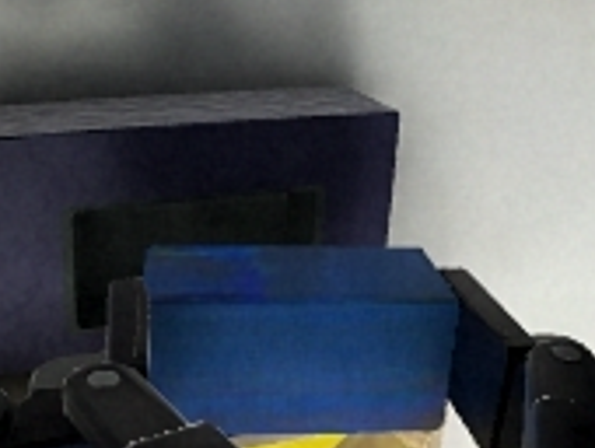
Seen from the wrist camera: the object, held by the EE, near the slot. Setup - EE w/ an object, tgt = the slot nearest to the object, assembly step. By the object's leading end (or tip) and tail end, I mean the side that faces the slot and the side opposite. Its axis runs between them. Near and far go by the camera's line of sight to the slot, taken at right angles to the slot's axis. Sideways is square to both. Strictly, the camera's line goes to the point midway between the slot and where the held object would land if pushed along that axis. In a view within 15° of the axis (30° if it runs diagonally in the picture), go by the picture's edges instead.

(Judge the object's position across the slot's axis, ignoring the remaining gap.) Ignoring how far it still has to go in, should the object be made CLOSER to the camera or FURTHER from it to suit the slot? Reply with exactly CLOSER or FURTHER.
CLOSER
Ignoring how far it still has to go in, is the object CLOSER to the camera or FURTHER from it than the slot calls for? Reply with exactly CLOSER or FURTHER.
FURTHER
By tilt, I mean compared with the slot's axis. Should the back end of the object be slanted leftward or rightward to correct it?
It should be slanted rightward.
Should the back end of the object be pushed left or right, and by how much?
Right, 12°
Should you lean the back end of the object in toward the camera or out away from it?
away
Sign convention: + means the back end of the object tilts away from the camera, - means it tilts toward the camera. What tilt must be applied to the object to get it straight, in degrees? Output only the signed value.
+13
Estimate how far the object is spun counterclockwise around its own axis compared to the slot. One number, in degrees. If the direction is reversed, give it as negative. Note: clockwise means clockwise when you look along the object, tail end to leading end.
0
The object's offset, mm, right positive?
7 mm
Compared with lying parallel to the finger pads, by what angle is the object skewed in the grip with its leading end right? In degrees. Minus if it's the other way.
3
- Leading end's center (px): [285, 308]
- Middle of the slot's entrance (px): [198, 259]
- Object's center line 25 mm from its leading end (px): [300, 365]
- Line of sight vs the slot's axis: 30°
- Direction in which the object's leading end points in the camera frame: [0.06, -0.34, 0.94]
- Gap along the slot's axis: 27 mm
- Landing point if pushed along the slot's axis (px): [240, 259]
